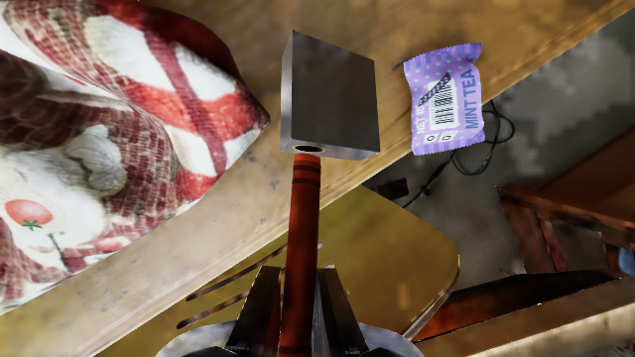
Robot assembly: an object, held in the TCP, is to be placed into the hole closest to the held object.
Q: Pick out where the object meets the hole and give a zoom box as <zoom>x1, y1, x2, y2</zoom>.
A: <zoom>230, 120, 370, 260</zoom>
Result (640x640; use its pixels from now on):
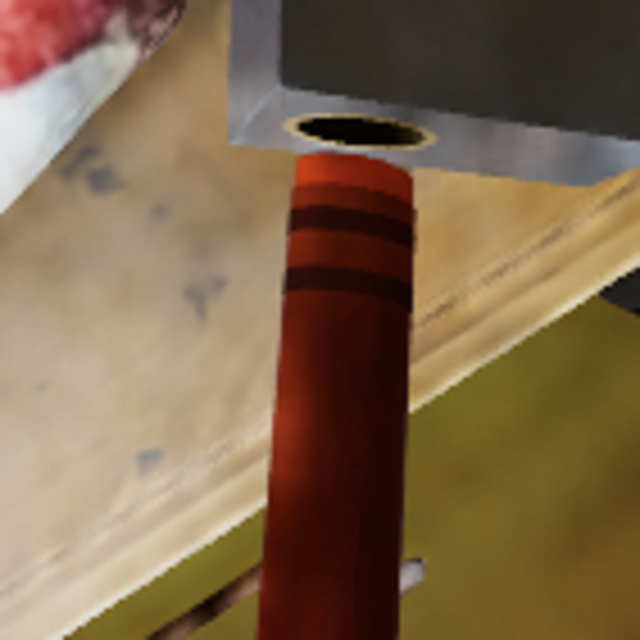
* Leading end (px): (356, 166)
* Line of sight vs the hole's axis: 71°
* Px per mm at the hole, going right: 10.7
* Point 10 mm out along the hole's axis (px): (362, 237)
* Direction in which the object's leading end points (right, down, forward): [0.04, -0.96, 0.27]
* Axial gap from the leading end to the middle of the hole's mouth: 4.2 mm
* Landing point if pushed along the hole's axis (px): (356, 122)
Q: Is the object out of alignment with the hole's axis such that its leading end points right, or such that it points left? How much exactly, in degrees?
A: 3° right
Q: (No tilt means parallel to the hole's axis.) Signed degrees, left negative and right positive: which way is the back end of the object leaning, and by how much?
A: -3°
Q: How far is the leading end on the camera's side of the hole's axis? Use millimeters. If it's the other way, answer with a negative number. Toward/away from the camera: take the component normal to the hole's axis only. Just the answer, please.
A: 3.1
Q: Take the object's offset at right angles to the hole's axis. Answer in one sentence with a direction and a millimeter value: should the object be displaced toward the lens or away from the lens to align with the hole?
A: It should be displaced 3.1 mm away from the lens.
